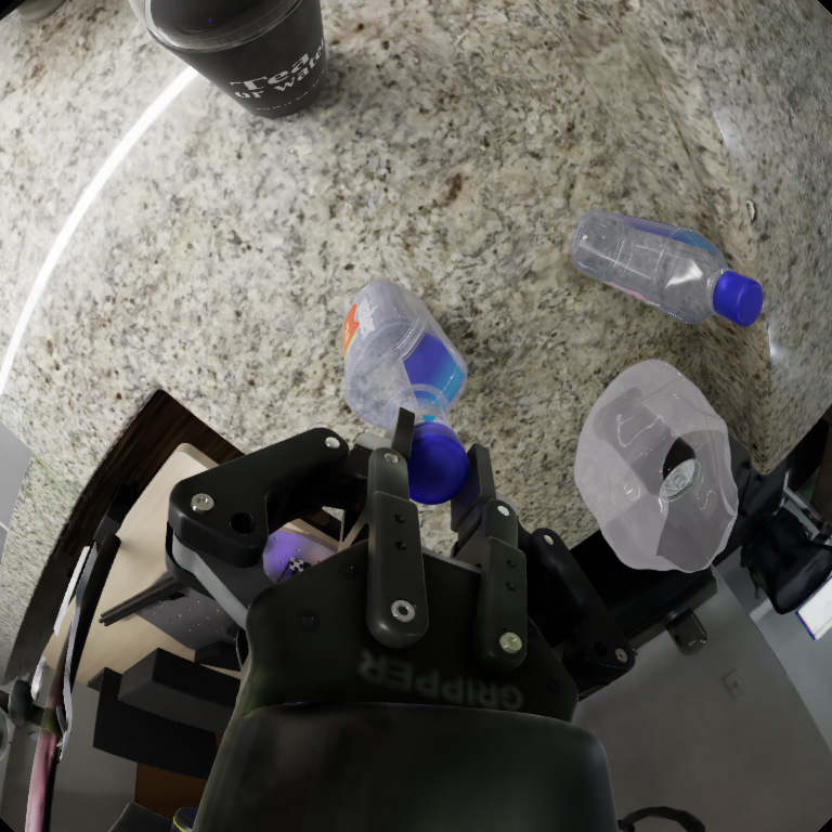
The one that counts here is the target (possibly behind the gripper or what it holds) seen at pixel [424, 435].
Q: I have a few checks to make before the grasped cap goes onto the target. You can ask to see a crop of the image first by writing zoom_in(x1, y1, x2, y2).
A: zoom_in(360, 380, 500, 520)
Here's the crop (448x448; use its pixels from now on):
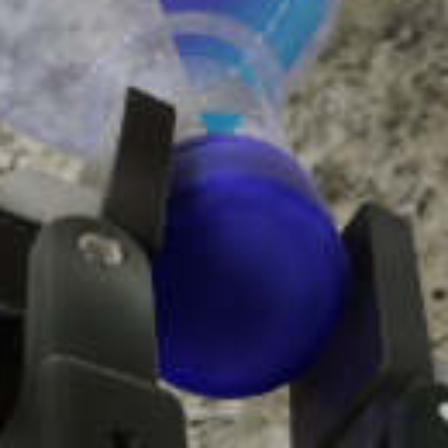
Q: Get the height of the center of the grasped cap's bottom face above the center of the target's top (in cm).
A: 1.1
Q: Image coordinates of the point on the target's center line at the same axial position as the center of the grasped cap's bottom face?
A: (221, 220)
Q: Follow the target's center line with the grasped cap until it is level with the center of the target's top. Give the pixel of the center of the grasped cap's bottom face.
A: (204, 196)
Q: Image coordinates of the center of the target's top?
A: (206, 177)
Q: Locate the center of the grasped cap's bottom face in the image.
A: (219, 240)
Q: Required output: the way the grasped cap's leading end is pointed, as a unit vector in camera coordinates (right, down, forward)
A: [-0.06, -0.24, 0.97]
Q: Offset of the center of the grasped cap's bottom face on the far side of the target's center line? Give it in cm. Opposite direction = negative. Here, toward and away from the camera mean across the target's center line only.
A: +0.3
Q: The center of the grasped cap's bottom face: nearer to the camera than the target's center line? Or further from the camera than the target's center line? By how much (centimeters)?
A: 0.3 cm further
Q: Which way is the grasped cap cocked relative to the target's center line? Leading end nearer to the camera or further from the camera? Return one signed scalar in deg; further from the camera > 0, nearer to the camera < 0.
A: +19
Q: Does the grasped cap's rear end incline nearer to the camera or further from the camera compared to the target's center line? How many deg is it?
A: 19° nearer
